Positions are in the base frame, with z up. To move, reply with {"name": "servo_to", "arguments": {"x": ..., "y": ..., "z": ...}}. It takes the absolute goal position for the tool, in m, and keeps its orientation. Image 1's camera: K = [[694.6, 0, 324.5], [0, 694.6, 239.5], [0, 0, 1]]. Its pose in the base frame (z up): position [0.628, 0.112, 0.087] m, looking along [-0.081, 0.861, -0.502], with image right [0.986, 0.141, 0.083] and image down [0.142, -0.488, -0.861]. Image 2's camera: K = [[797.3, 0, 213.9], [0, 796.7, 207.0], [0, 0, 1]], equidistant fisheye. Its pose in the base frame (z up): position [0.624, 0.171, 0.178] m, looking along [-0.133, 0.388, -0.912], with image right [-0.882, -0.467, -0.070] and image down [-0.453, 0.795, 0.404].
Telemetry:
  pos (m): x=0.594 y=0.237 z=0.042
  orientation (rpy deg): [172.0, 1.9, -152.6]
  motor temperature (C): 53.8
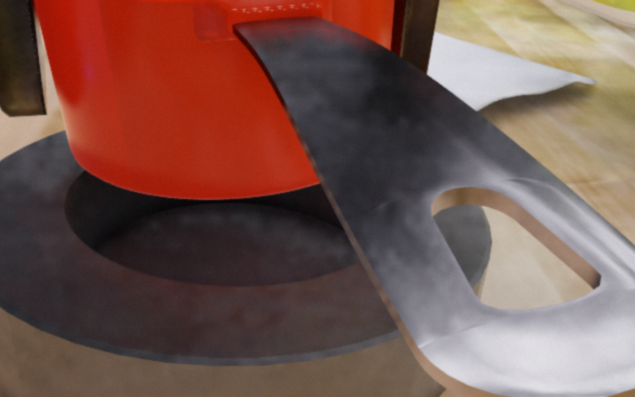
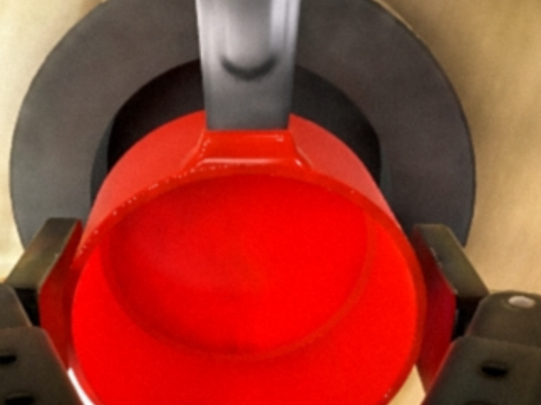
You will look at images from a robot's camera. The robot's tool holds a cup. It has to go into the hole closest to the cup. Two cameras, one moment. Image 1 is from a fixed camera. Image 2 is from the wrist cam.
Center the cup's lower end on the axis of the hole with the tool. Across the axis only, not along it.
{"name": "servo_to", "arguments": {"x": 0.596, "y": 0.233, "z": 0.042}}
